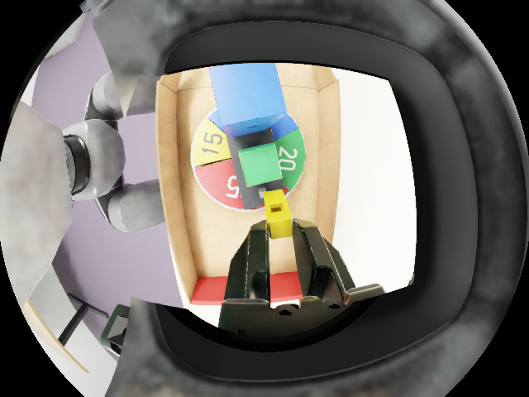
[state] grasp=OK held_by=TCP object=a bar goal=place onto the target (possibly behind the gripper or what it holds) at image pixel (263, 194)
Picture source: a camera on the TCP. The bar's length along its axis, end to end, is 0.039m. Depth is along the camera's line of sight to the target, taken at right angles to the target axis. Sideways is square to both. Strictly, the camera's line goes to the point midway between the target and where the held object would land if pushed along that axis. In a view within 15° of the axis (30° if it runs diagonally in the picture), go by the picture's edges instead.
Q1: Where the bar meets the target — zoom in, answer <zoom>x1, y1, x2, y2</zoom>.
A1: <zoom>220, 150, 320, 250</zoom>
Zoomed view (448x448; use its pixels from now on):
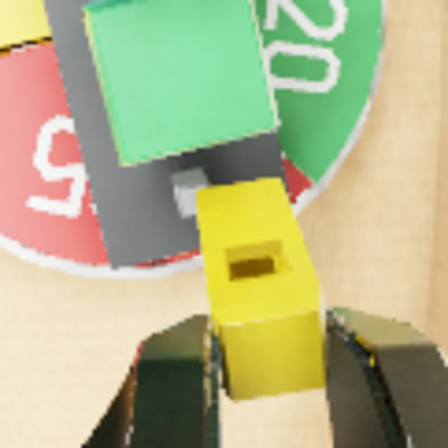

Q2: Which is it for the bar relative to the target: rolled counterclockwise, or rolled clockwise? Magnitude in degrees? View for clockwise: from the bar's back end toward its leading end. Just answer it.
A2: clockwise, 3.2°

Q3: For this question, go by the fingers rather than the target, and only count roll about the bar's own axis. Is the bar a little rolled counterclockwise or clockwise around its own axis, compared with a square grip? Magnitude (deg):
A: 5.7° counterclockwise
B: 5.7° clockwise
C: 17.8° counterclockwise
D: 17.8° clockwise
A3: A

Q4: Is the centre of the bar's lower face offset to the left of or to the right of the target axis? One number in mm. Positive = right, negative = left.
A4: 5.7

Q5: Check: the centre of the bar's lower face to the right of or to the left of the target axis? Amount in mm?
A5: right, 5.7 mm

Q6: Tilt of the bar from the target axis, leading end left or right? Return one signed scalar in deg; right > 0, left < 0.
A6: 7.0

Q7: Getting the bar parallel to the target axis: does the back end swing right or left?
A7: right

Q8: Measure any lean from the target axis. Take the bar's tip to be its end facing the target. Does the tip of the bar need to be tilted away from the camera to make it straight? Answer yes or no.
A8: yes

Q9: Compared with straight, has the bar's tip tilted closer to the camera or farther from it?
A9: Closer to the camera.
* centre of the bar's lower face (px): (242, 221)
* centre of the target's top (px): (195, 200)
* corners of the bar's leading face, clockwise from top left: (194, 189), (280, 176), (288, 251), (206, 265)
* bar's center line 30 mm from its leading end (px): (266, 320)
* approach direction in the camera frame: [-0.11, -0.27, 0.96]
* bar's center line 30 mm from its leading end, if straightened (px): (279, 284)
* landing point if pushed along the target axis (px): (223, 188)
